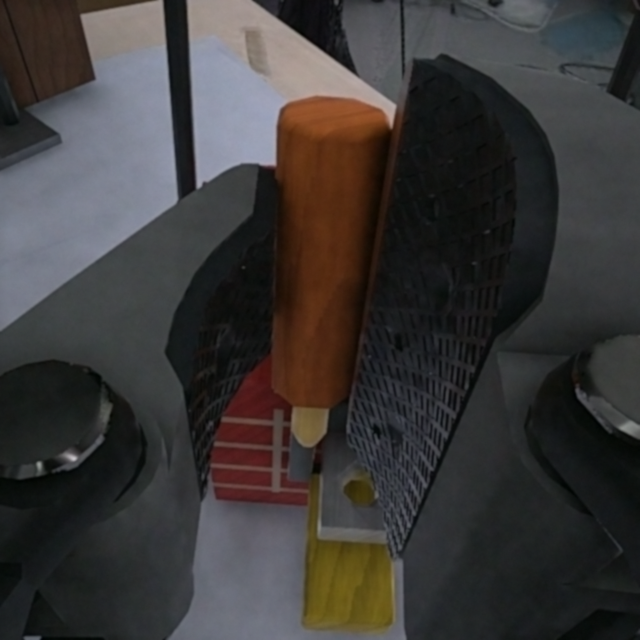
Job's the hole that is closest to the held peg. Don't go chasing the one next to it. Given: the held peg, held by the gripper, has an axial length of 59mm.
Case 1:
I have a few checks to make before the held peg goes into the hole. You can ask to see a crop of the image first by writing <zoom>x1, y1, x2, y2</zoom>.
<zoom>140, 280, 430, 570</zoom>
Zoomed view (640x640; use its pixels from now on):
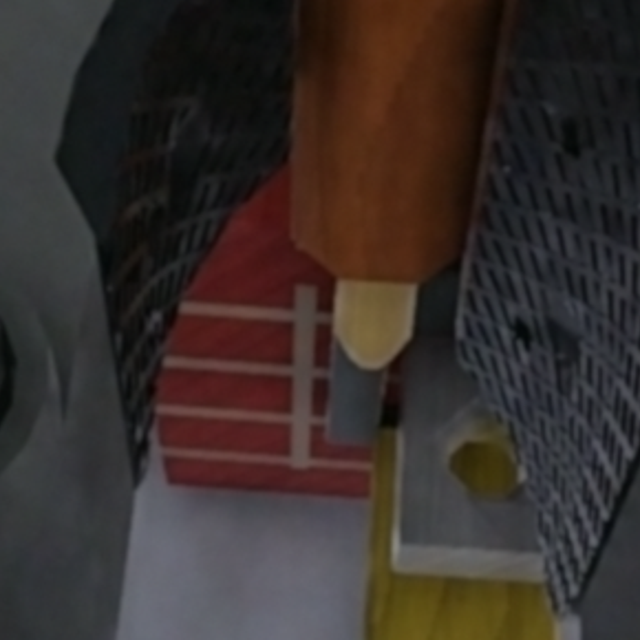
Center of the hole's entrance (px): [489, 452]
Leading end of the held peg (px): [370, 354]
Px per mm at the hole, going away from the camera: 10.4
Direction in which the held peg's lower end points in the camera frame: [-0.07, 0.77, 0.63]
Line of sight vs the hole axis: 24°
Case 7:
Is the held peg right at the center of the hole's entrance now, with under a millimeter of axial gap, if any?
No
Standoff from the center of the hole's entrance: 14.6 mm
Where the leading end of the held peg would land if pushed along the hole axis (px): [361, 428]
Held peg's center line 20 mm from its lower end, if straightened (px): [386, 219]
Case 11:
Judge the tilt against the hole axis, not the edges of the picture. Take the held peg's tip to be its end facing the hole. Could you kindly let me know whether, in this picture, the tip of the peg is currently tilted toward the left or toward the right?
The tip is tilted toward the right.
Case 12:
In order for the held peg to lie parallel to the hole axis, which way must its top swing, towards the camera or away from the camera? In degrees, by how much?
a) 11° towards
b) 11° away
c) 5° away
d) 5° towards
a
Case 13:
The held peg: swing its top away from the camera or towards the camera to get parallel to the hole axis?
Towards
